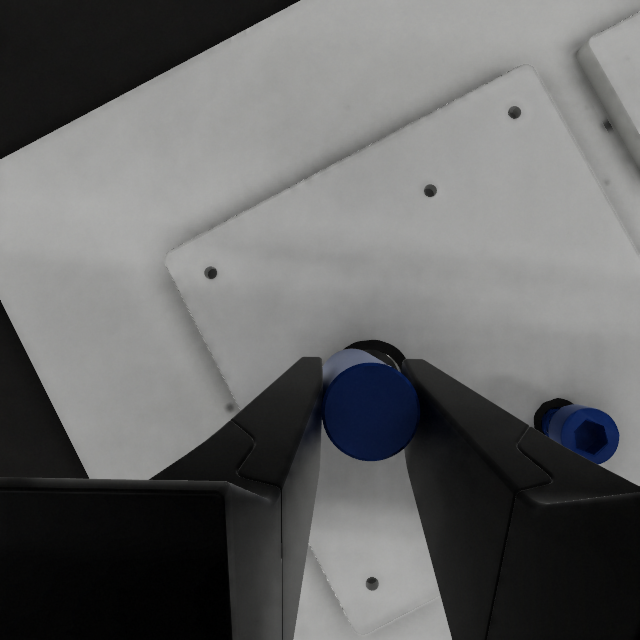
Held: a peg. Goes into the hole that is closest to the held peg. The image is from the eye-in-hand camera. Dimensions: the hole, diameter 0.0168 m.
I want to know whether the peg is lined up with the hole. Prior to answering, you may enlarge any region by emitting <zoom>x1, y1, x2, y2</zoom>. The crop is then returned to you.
<zoom>250, 290, 440, 480</zoom>
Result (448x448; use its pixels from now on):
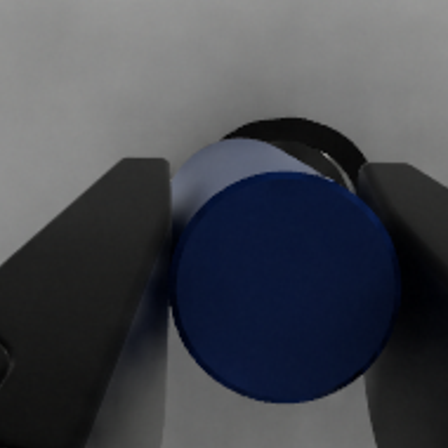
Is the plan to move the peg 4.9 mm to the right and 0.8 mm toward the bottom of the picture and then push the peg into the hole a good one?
Yes. It's already straight, so go ahead.
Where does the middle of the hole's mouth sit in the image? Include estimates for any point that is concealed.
[282, 218]
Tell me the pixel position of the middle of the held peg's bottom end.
[239, 213]
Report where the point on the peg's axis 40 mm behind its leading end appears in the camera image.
[272, 264]
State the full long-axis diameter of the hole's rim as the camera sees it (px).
157 px
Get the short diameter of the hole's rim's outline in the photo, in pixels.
154 px
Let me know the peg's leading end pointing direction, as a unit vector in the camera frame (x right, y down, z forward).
[-0.01, 0.01, 1.00]
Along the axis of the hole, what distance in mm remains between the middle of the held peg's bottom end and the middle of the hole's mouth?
Hard to tell when looking along the axis: roughly 0 to 11 mm. A look from the side would settle it.
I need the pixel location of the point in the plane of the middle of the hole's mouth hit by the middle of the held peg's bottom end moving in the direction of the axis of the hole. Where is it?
[238, 211]
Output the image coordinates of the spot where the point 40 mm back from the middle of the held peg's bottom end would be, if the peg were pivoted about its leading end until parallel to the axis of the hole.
[255, 249]
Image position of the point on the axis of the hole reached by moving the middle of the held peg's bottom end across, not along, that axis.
[285, 221]
